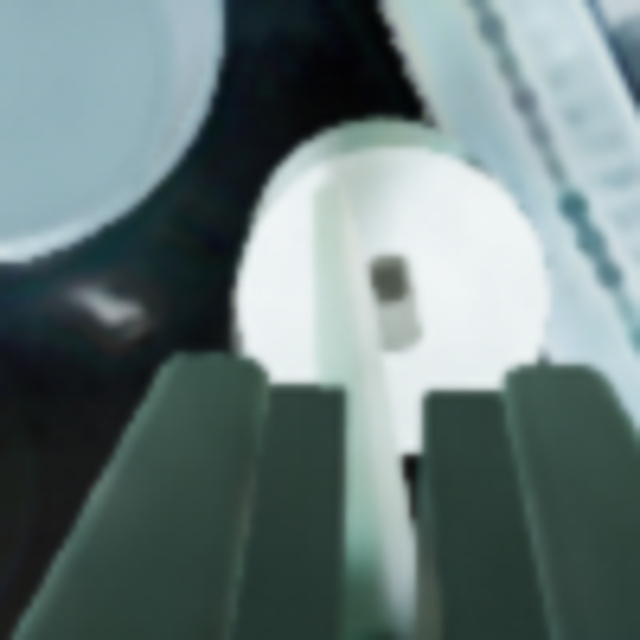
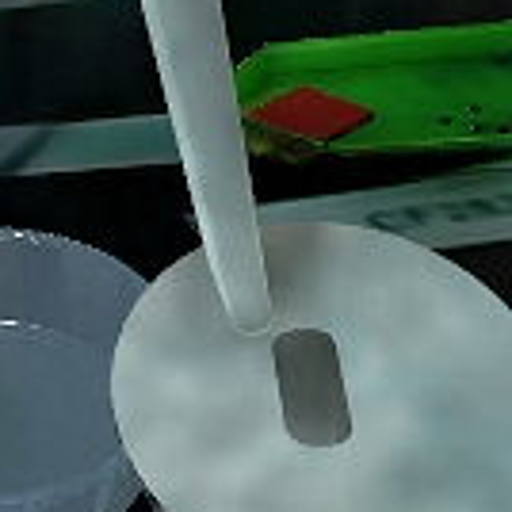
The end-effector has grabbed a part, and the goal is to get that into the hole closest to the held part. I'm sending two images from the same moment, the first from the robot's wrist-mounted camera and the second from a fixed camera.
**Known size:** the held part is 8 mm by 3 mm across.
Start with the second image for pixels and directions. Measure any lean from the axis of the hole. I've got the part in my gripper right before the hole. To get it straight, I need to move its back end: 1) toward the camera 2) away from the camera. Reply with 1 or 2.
2
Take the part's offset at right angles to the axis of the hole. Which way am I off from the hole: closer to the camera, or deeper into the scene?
Deeper into the scene.
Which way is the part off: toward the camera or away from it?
Away from the camera, 8.2 mm.
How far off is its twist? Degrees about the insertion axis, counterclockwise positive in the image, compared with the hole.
+12
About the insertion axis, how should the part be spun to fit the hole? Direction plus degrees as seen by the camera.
CW 12°
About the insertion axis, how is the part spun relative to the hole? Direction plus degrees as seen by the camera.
CCW 12°
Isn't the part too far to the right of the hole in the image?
No
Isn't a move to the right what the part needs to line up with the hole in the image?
Yes
